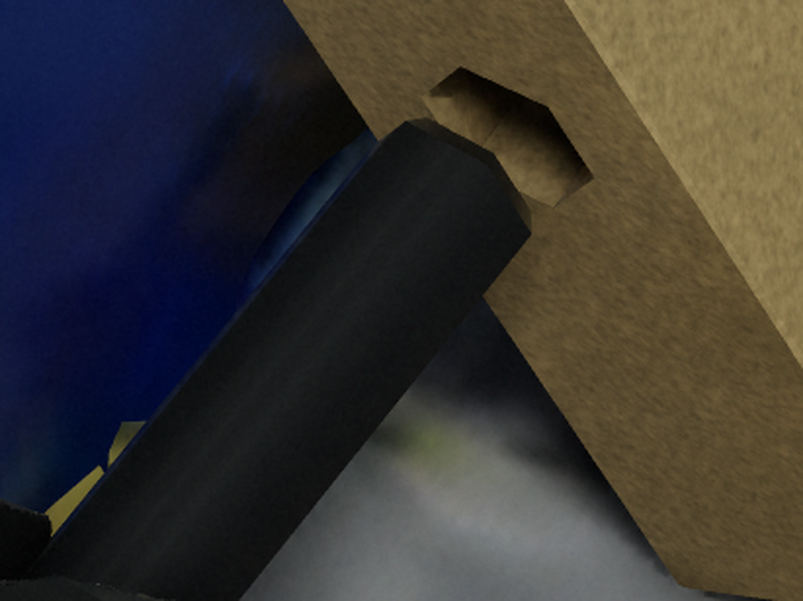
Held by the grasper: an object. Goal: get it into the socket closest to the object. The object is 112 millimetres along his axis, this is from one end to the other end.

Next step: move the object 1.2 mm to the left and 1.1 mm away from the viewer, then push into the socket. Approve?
No. That move goes the wrong way. Tilt the object's rear end 2.8 degrees to the right and 2.5 degrees toward the viewer, pivoting on its leading end. Move the object 1.2 mm to the right and 1.1 mm away from the viewer. Then push it straight in.
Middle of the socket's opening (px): [507, 137]
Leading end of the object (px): [464, 174]
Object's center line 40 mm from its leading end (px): [196, 505]
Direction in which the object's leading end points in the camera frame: [0.58, -0.69, 0.43]
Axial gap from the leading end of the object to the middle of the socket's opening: 6.1 mm
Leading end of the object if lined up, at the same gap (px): [471, 186]
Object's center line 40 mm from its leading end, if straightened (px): [219, 512]
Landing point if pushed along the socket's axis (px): [499, 124]
